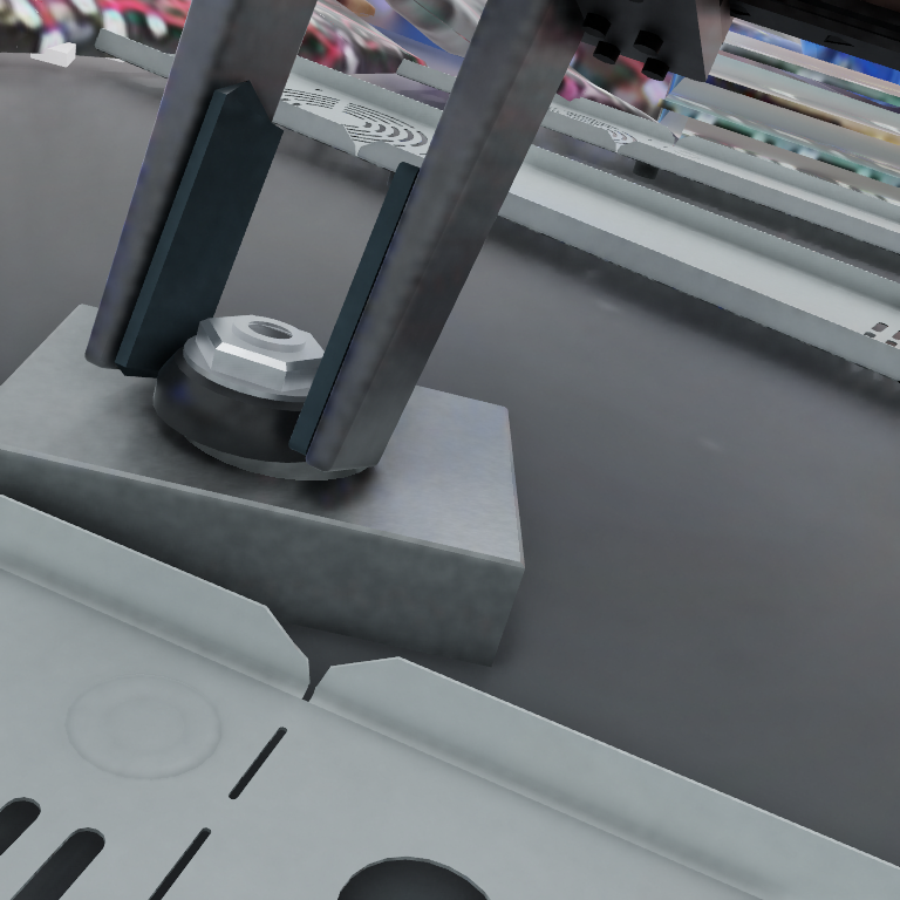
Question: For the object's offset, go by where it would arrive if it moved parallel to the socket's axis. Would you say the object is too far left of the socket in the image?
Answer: Yes

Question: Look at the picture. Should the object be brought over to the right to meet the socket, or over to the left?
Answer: right

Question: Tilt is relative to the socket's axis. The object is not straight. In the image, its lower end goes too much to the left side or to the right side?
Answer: left

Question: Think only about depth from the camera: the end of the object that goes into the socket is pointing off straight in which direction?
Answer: Toward the camera

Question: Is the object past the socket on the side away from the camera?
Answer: No

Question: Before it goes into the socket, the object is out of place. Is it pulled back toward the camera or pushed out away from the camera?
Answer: Pulled back

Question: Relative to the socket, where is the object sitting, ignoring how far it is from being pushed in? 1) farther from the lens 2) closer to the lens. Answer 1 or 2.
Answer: 2
